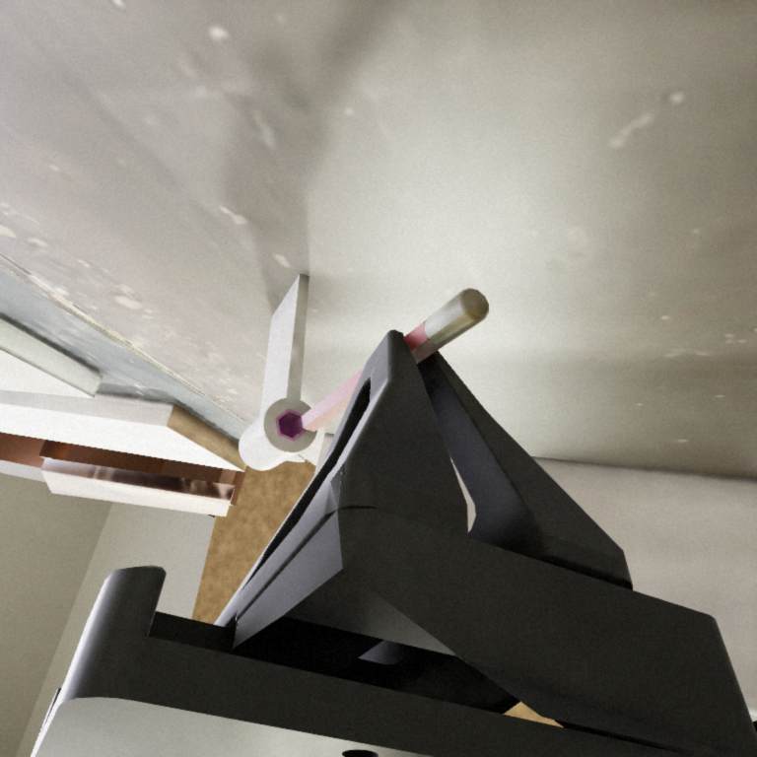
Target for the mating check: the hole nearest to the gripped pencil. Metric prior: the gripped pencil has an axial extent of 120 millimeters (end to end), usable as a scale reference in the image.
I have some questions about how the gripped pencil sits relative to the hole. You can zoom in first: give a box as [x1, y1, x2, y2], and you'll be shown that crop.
[240, 380, 340, 480]
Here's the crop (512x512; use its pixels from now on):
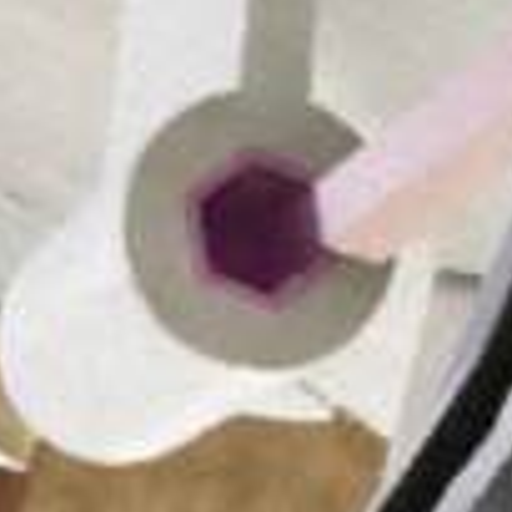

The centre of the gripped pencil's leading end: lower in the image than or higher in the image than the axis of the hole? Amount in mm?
0.5 mm lower

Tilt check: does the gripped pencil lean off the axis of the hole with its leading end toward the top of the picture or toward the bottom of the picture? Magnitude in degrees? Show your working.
Leading end at [325, 237]
30 mm back along its center line: [463, 138]
If it were straight, that would be at [447, 151]
The difference has a component of 14.7 px toward the top of the picture
At about 14.89 px/mm, that's 14.7 / 14.89 = 1.0 mm
Its rear end leans asin(1.0 / 30) = 2° that way, so its leading end points toward the bottom of the picture
So: 2° down

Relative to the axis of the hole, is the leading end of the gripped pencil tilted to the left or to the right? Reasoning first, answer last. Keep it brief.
Leading end at [325, 237]
30 mm back along its center line: [463, 138]
If it were straight, that would be at [447, 151]
The difference has a component of 16.2 px to the right
At about 14.52 px/mm, that's 16.2 / 14.52 = 1.1 mm
Its rear end leans asin(1.1 / 30) = 2° that way, so its leading end points to the left
So: Left

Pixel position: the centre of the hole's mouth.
[262, 228]

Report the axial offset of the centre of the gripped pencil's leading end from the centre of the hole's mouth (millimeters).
0.9

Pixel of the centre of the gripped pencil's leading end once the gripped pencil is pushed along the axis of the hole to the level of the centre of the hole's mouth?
[322, 240]
